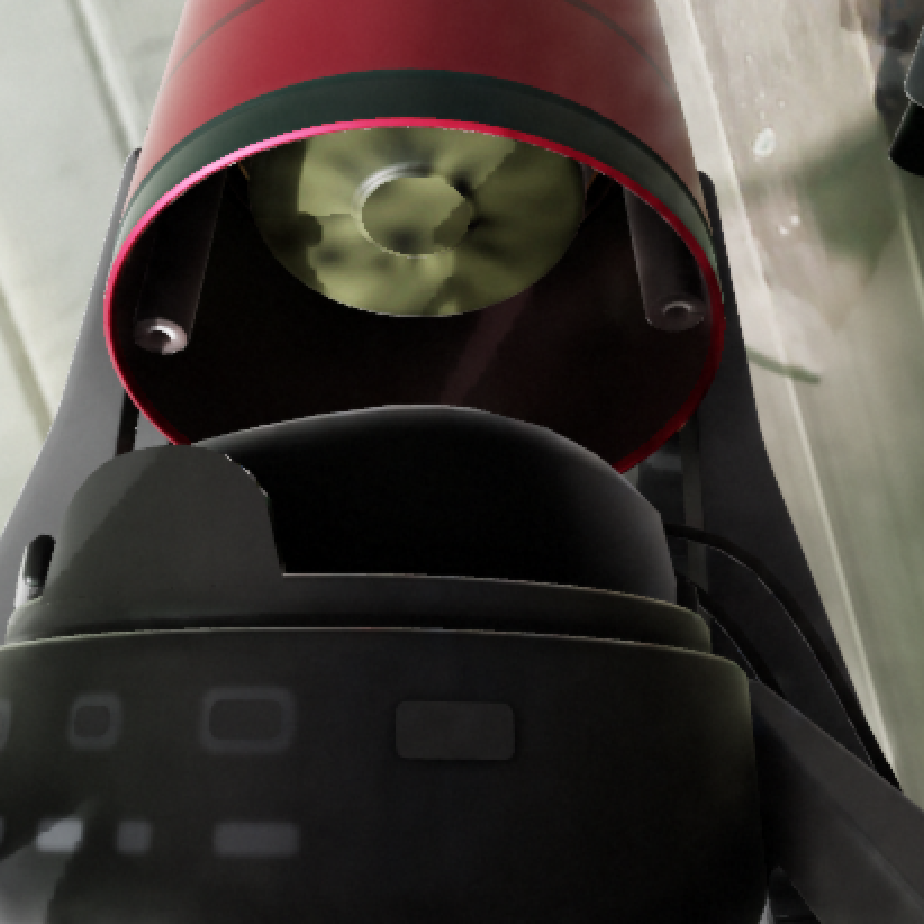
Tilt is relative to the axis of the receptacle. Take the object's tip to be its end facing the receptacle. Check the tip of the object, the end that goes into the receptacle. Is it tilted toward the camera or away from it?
Toward the camera
